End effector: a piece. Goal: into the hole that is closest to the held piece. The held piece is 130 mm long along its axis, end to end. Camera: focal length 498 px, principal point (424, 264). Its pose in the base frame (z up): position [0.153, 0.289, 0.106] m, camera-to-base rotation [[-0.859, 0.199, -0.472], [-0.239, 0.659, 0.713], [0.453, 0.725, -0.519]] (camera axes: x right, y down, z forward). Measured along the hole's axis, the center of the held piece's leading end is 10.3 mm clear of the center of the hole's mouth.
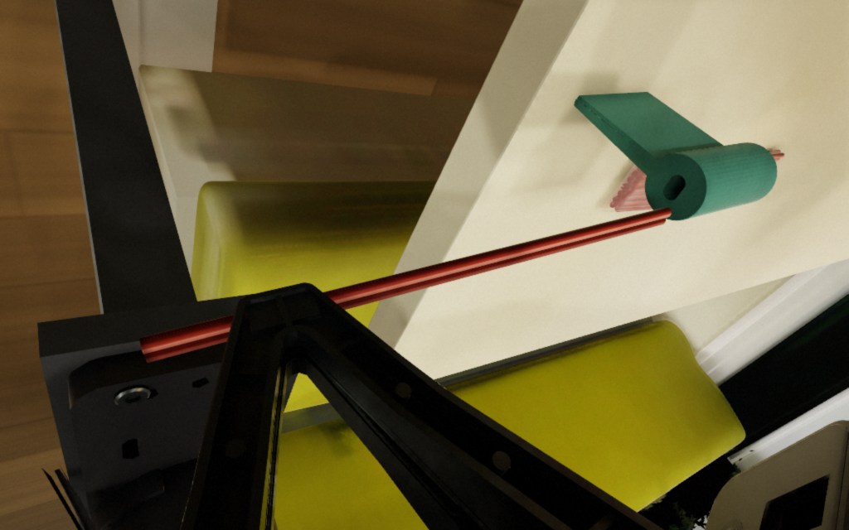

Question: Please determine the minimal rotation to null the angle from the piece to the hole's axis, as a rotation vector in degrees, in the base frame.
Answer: [0, -1, -3]
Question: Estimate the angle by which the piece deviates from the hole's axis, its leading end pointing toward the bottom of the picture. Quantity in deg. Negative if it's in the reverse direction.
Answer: -1
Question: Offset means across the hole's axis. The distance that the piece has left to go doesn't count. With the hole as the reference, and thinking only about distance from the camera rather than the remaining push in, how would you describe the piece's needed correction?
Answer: Further from the camera
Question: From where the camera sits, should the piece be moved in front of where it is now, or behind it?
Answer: behind
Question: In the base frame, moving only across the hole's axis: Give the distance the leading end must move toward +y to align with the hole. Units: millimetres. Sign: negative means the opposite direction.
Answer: -2.5
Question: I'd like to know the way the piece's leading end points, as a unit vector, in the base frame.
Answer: [-1.00, -0.06, 0.02]
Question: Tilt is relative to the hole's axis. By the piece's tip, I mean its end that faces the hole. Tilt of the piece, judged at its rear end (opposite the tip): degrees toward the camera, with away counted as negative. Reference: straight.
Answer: -3°
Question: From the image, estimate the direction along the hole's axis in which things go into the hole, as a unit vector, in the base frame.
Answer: [-1.00, 0.00, 0.00]
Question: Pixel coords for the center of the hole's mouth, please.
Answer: (674, 187)
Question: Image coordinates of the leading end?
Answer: (664, 215)
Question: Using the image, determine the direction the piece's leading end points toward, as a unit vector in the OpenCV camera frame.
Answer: [0.88, -0.22, 0.42]
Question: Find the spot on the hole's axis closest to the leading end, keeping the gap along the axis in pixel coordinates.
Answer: (651, 192)
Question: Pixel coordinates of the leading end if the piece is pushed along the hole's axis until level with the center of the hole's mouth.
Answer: (686, 210)
